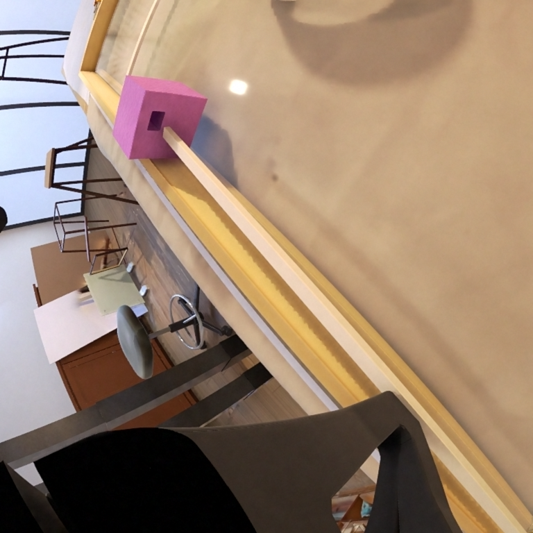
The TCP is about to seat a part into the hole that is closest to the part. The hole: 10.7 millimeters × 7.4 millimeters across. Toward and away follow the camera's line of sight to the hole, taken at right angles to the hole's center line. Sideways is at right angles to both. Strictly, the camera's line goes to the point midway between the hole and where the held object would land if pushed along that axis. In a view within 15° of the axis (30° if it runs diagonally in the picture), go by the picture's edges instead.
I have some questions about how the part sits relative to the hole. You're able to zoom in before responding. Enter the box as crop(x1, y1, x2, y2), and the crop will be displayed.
crop(110, 80, 210, 180)
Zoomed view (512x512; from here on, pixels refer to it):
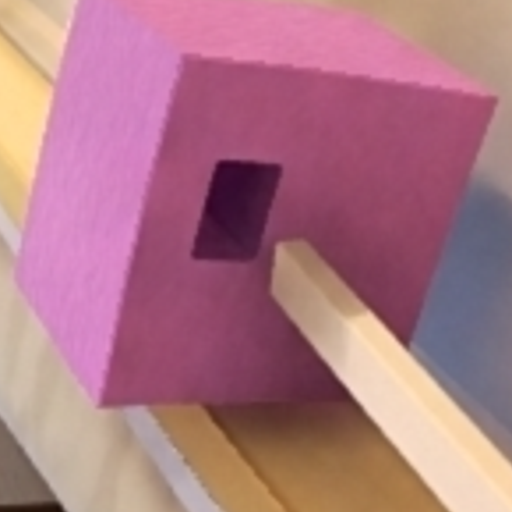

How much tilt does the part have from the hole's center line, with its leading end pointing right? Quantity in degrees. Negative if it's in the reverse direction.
1

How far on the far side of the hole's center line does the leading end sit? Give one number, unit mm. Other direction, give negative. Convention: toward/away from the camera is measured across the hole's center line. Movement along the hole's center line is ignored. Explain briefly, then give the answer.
Leading end at [287, 266], hole at [236, 211]
Gap along the axis ≈ 1.9 mm
Pushed straight in, it lands at [280, 259]
Its miss has a component of 65.2 px away from the camera
Scale that way ≈ 7.99 px/mm
Offset = 65.2 / 7.99 = 8.2 mm
=> 8.2

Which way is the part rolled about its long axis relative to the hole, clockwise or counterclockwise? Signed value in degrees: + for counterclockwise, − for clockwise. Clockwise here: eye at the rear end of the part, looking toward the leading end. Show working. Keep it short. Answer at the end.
Across its leading end, its midline runs from [272, 268] to [302, 265]
Matched to the hole, that would run from [273, 266] to [301, 267]
So it's rolled about 9° counterclockwise
=> 9

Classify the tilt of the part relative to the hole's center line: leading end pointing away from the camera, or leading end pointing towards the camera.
away

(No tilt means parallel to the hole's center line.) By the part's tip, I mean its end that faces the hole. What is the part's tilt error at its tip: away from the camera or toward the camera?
The tip is off by 3° away from the camera.

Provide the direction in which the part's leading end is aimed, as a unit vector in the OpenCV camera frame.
[-0.60, -0.70, 0.39]

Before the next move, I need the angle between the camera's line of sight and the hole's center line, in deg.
32 degrees
